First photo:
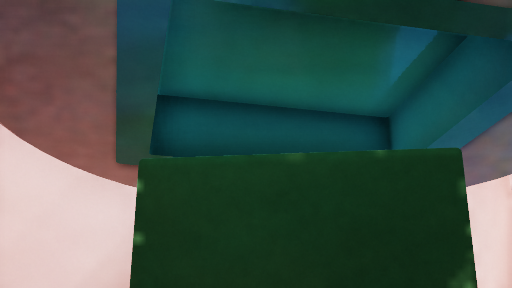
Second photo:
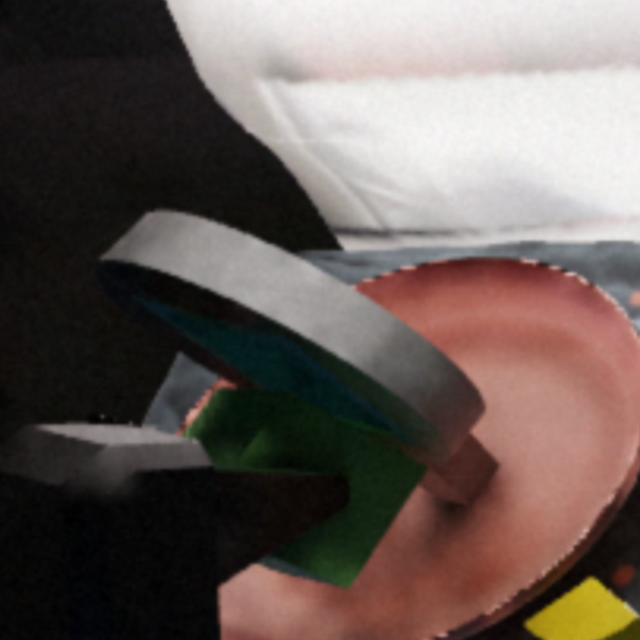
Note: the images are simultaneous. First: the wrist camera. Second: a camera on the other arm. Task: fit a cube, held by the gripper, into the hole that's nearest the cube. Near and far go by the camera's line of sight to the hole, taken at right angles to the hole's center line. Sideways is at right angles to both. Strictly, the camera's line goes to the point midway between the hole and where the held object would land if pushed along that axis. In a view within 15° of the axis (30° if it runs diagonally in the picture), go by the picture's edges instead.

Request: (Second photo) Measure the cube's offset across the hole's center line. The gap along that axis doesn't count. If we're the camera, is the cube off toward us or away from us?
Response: away from us
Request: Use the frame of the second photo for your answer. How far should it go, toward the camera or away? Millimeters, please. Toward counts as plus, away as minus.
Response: +10.2 mm
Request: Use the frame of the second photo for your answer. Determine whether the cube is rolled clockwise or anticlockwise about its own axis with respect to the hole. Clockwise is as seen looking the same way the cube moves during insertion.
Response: Anticlockwise
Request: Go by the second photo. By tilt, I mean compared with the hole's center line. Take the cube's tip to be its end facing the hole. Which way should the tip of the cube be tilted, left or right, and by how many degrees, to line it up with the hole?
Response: Right, 3 degrees
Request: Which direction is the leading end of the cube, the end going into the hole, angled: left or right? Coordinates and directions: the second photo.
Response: left
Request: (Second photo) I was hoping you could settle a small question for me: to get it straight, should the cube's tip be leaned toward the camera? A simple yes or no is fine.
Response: No
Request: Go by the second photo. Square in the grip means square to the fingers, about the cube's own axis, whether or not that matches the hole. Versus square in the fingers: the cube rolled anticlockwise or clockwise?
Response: Anticlockwise
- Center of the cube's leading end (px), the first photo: [302, 192]
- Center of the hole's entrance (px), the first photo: [314, 110]
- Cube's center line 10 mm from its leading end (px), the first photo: [304, 244]
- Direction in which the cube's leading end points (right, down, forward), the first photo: [0.00, -0.94, 0.33]
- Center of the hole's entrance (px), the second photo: [284, 375]
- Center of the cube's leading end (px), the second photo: [327, 427]
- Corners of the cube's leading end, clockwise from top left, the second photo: [218, 385], [289, 390], [430, 467], [358, 459]
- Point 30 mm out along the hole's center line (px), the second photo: [223, 445]
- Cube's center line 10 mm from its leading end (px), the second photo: [310, 451]
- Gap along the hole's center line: 6.9 mm
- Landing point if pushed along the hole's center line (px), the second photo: [339, 412]
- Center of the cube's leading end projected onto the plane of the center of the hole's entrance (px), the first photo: [301, 159]
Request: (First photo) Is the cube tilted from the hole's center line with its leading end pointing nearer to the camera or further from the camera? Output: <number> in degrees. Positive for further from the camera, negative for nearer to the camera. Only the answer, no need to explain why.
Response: -4
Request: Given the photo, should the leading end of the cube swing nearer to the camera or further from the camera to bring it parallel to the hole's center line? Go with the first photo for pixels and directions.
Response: Further
